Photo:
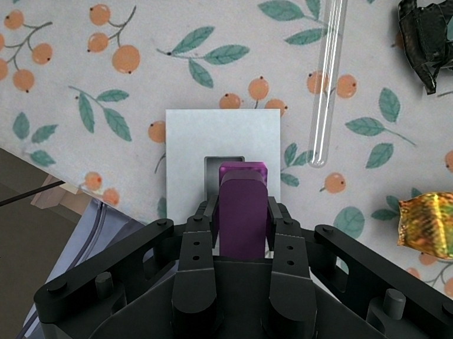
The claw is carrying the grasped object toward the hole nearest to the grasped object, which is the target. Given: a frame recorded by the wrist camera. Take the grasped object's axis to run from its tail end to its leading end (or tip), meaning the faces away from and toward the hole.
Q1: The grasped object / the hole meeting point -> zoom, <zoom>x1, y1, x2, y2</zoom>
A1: <zoom>170, 130, 310, 270</zoom>
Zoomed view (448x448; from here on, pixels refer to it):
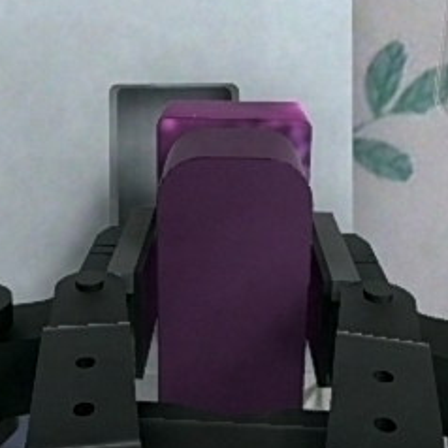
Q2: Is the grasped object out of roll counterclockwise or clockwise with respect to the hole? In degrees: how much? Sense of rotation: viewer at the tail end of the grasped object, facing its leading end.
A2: 1° clockwise
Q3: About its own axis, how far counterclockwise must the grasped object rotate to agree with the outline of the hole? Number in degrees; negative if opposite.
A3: 1
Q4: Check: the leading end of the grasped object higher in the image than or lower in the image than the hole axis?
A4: lower
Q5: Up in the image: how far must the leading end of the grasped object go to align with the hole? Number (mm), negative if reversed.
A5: 3
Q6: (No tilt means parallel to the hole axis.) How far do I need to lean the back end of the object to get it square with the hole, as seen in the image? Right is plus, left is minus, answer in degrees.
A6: 4°
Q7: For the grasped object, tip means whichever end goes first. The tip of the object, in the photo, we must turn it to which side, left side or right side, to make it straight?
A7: left
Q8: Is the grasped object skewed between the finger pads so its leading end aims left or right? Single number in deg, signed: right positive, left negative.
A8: -1
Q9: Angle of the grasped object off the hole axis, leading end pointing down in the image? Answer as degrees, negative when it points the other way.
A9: -13
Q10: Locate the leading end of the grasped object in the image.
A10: (230, 226)
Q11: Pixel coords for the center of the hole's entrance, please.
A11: (174, 206)
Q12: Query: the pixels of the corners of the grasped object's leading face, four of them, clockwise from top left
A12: (164, 99), (302, 101), (291, 344), (165, 339)
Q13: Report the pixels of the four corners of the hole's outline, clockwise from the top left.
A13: (108, 84), (239, 83), (240, 328), (110, 329)
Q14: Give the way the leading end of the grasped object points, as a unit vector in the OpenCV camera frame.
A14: [0.07, -0.24, 0.97]
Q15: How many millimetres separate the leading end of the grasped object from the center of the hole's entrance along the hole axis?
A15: Can't tell exactly when looking along the axis: probably 8 to 26 mm. A side view would help.
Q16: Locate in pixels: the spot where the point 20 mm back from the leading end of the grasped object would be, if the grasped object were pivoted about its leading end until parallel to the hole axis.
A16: (238, 242)
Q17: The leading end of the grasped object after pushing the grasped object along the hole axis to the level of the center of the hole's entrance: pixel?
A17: (226, 217)
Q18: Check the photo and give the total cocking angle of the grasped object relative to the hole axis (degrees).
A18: 14
